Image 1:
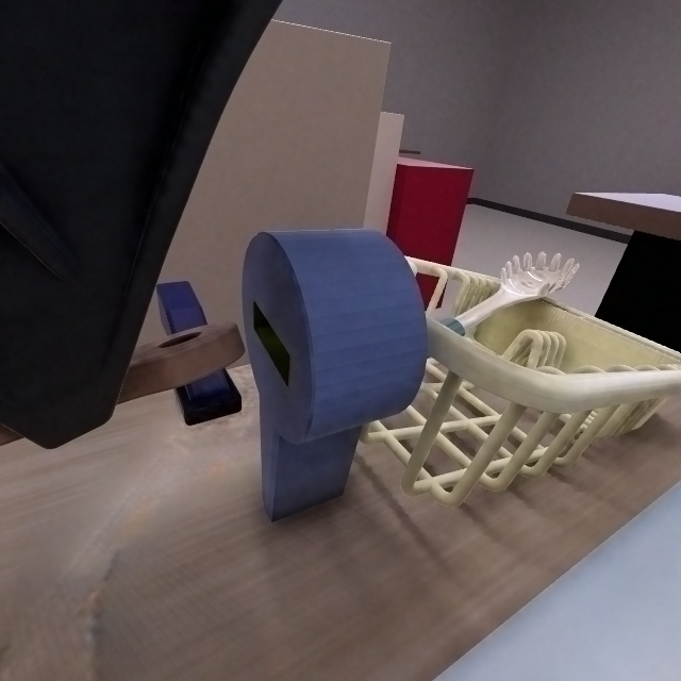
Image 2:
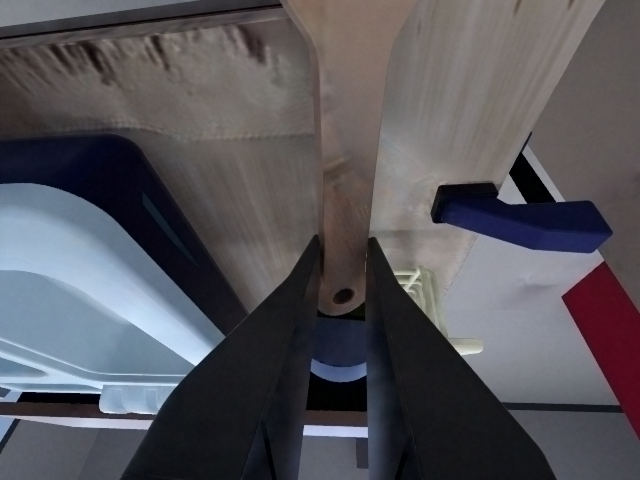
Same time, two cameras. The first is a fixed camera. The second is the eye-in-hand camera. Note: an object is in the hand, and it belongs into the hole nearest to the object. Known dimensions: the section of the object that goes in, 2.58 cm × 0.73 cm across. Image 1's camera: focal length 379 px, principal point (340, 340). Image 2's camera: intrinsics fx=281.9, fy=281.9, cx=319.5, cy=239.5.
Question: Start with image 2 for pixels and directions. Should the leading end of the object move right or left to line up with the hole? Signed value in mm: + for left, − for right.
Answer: -0.1
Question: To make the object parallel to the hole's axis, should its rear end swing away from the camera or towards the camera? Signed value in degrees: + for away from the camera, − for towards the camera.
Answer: -12
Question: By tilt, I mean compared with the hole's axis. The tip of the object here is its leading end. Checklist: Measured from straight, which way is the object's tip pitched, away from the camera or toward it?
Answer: The tip is pitched 12° toward the camera.
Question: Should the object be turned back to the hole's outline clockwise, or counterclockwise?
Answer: clockwise
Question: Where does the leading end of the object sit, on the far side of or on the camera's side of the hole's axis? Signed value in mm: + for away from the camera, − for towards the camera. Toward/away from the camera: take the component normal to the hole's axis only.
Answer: -2.8
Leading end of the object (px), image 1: (240, 335)
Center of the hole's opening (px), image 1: (269, 340)
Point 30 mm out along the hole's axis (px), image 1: (138, 361)
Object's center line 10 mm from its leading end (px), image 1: (199, 349)
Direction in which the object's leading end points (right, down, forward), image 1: [0.88, -0.33, 0.33]
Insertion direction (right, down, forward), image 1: [0.88, -0.16, 0.45]
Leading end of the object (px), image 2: (340, 308)
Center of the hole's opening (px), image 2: (340, 309)
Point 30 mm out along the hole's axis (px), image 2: (342, 278)
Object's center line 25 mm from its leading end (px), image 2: (342, 271)
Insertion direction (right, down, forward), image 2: [0.04, 0.63, 0.78]
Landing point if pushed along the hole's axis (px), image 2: (340, 315)
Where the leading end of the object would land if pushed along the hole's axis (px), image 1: (270, 331)
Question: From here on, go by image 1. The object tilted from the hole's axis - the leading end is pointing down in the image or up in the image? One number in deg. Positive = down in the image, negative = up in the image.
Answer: -10
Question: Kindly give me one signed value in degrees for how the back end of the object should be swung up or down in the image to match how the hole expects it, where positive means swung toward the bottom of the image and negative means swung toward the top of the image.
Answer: -10°
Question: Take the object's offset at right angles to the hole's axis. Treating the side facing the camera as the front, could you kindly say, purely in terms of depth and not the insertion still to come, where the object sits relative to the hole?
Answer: In front of it
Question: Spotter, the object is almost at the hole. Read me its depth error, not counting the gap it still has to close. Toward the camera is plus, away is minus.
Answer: +1.7 mm
